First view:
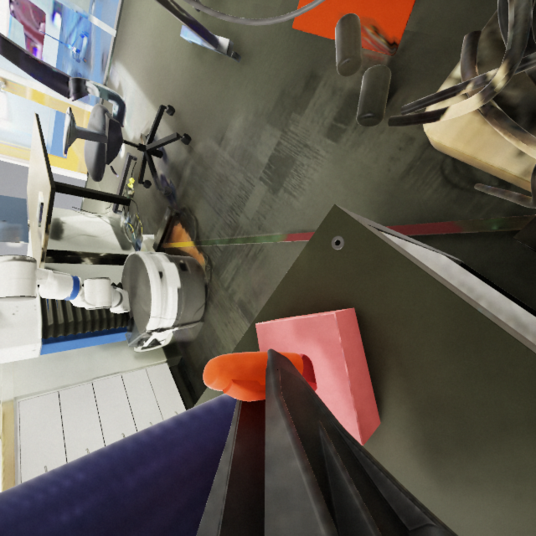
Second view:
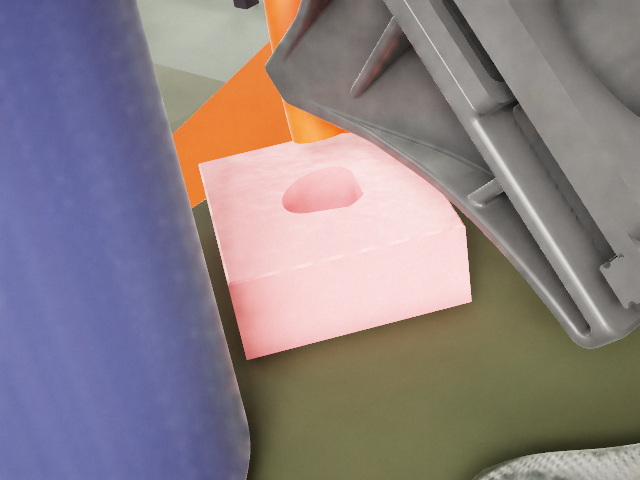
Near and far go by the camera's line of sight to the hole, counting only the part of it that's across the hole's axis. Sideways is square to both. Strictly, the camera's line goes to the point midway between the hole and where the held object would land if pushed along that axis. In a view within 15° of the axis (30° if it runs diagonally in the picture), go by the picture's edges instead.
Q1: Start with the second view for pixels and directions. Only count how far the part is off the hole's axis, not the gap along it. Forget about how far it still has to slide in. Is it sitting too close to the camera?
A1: No

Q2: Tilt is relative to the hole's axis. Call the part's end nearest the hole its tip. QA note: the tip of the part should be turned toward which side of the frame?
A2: Left

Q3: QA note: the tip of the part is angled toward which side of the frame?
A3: Right

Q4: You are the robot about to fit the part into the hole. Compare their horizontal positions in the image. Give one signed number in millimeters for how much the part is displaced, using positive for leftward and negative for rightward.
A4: -4.8 mm

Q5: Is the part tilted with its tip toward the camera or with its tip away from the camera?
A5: It's tilted 15° with its tip toward the camera.

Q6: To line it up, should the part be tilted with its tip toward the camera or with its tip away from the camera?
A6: Tilt it 15° with its tip away from the camera.

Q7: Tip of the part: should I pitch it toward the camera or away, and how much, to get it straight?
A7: Away, 15°
